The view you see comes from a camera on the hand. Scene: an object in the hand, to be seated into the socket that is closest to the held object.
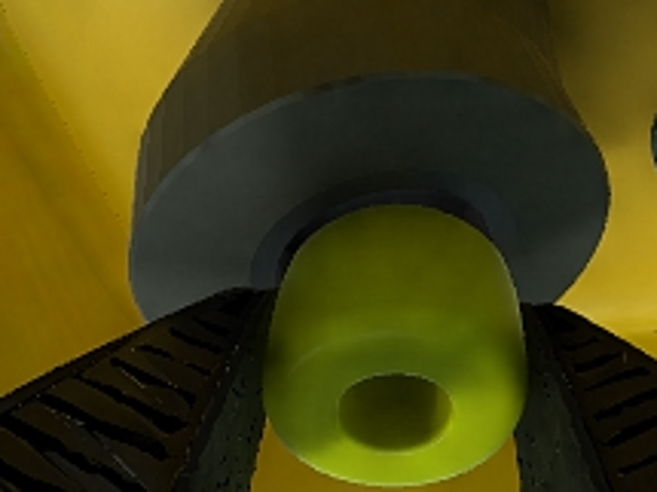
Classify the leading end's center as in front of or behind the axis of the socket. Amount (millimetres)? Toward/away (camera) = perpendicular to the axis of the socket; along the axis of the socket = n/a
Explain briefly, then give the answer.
Leading end at [399, 285], socket at [388, 266]
Gap along the axis ≈ 8.2 mm
Pushed straight in, it lands at [387, 235]
Its miss has a component of 30.6 px toward the viewer
Scale that way ≈ 4.65 px/mm
Offset = 30.6 / 4.65 = 6.6 mm
=> 6.6 mm in front

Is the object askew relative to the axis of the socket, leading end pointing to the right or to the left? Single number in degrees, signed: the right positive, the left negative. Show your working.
Leading end at [399, 285]
10 mm back along its center line: [397, 346]
If it were straight, that would be at [416, 355]
The difference has a component of 16.5 px to the left
At about 8.97 px/mm, that's 16.5 / 8.97 = 1.8 mm
Its rear end leans asin(1.8 / 10) = 10° that way, so its leading end points to the right
=> 10

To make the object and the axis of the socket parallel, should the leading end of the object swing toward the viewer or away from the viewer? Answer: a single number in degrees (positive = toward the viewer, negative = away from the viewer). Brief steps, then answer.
If it were straight, the object would be seen about 54° from end-on
It's seen about 42° from end-on
Its rear end leans 54 - 42 = 12° toward the viewer, so its leading end points away from the viewer
=> 12

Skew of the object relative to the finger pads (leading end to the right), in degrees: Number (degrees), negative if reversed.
0

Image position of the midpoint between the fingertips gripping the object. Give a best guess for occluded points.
[397, 315]

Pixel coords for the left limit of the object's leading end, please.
[293, 299]
